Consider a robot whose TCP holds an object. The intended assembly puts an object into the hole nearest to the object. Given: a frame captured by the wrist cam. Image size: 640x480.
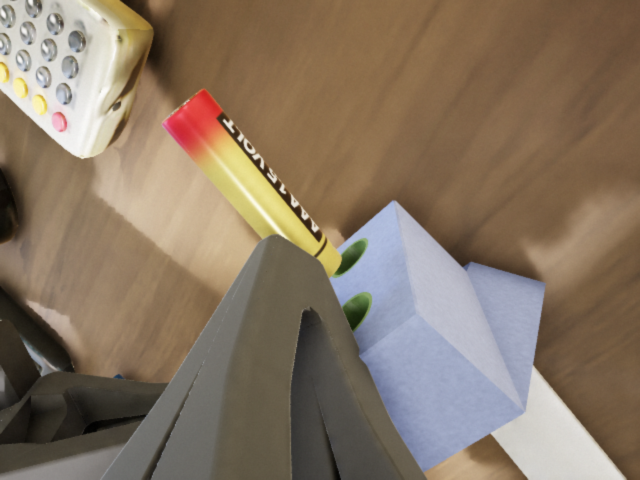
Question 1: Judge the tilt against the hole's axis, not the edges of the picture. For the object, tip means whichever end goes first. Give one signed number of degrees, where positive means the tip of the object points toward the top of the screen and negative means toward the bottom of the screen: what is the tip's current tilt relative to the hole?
-7
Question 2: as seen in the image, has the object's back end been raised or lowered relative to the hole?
it's been raised.
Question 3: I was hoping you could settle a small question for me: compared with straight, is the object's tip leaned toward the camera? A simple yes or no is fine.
No
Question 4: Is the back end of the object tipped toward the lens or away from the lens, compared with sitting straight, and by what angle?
Toward the lens, 8°
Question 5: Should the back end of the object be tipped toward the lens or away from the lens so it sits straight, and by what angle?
Away from the lens, 8°
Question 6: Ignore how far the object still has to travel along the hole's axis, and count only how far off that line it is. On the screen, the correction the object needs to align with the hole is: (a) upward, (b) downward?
(b) downward
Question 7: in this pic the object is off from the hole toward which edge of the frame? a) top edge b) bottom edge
a
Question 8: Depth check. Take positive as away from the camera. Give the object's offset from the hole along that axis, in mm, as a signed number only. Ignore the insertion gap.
+5.4
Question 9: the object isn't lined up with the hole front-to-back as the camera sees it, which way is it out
back, away from the camera
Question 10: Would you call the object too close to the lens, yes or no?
No
